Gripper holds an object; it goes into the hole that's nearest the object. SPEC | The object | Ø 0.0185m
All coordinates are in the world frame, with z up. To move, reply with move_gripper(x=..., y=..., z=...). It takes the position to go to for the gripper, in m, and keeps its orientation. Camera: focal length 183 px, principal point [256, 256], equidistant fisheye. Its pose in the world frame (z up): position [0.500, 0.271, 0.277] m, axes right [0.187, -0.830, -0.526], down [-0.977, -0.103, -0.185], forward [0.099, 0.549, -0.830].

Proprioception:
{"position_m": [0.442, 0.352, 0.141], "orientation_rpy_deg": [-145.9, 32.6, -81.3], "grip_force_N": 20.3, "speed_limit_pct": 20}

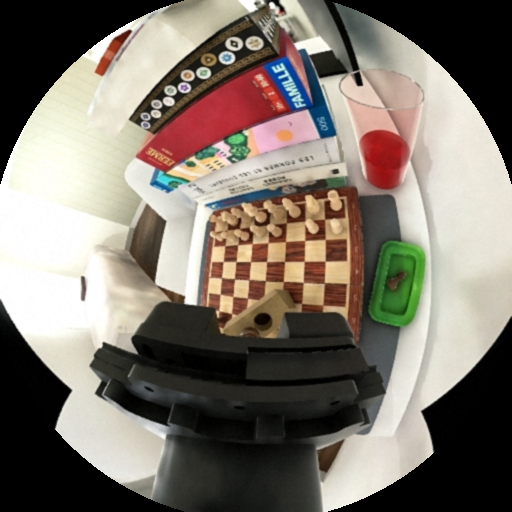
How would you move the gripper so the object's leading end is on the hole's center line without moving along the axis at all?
move_gripper(x=0.455, y=0.343, z=0.135)
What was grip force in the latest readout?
20.3 N
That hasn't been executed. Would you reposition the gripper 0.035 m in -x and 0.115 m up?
move_gripper(x=0.407, y=0.352, z=0.256)
